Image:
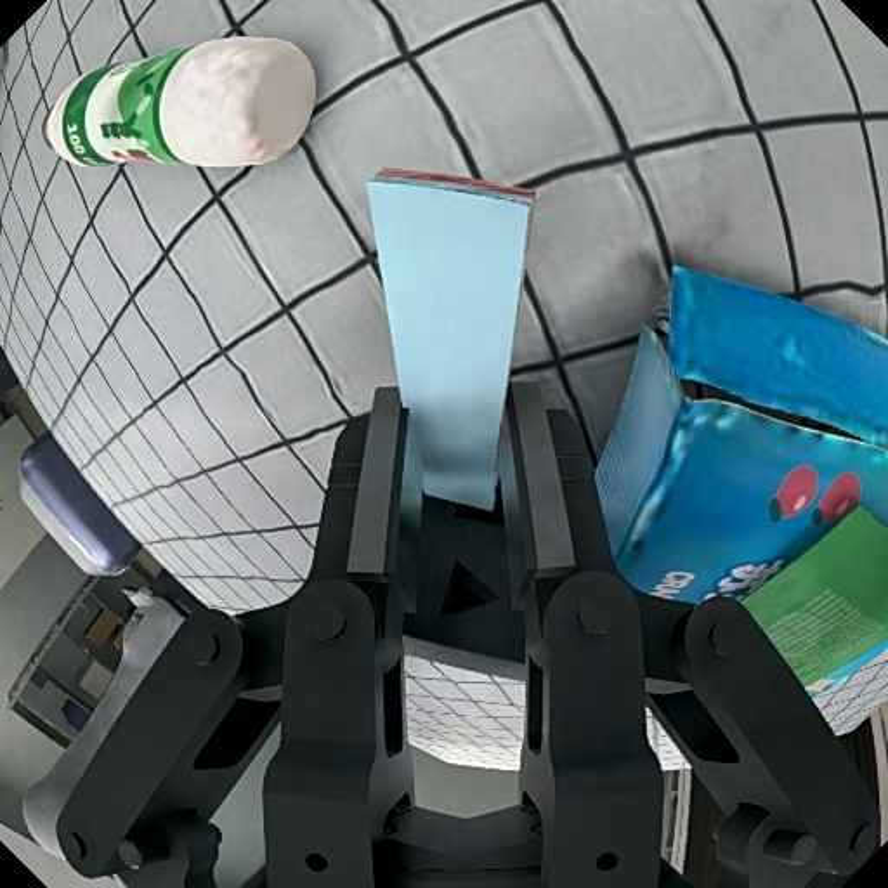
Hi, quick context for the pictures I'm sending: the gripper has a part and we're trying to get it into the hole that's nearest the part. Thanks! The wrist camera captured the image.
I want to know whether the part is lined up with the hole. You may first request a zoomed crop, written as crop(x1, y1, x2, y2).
crop(210, 190, 650, 630)
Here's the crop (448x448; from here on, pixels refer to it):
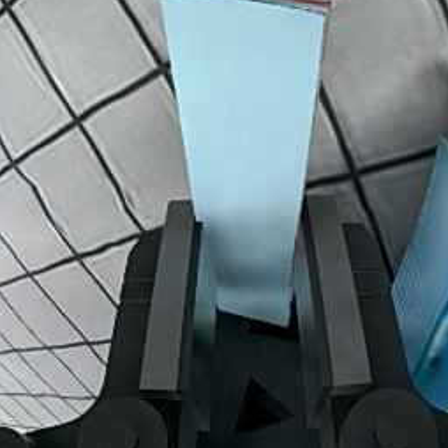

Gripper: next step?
Swing the part's rear end 12° away from the camera, pivoting on its leading end. Shift the part 7 mm right and 3 mm toward the camera. Then slide it straight in.

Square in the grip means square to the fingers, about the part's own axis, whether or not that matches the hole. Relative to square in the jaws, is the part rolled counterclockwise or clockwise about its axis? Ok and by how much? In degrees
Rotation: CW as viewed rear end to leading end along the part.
Clockwise, 17°

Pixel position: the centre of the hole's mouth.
(285, 309)

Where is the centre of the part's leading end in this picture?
(259, 289)

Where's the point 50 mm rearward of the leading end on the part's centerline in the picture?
(253, 155)

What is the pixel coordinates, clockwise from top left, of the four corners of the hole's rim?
(255, 275), (328, 289), (317, 346), (238, 330)

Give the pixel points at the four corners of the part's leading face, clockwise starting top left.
(233, 254), (301, 270), (286, 326), (215, 308)

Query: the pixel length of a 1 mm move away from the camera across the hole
3.4

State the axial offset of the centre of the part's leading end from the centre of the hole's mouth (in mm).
4 mm

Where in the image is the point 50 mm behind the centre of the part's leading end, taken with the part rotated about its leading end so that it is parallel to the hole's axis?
(255, 110)

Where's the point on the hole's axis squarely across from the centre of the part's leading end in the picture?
(286, 301)

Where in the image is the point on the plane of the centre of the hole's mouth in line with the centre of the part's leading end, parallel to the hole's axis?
(259, 297)
